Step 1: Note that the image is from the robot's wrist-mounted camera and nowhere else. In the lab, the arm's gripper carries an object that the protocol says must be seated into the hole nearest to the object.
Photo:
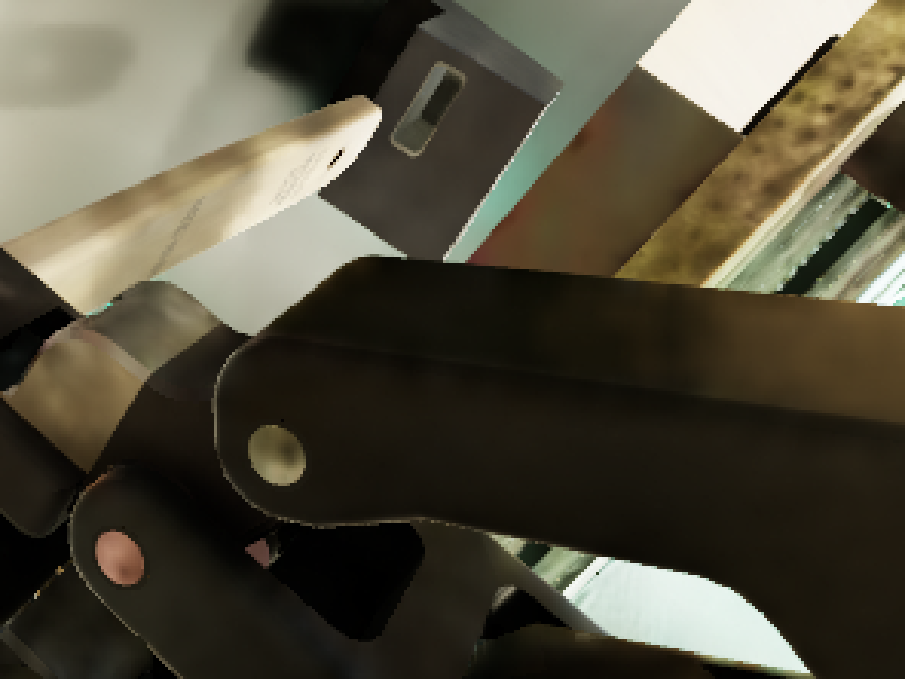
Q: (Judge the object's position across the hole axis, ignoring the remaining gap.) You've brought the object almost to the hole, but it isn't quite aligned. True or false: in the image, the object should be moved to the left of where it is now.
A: False

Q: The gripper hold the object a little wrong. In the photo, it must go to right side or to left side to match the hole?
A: Right side

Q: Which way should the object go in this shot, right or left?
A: It should go right.

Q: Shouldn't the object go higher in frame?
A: Yes

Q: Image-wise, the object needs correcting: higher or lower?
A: Higher

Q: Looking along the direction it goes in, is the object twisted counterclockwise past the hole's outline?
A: No.

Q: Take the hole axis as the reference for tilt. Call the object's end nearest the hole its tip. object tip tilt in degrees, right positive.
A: 4

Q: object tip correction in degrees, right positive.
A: -4
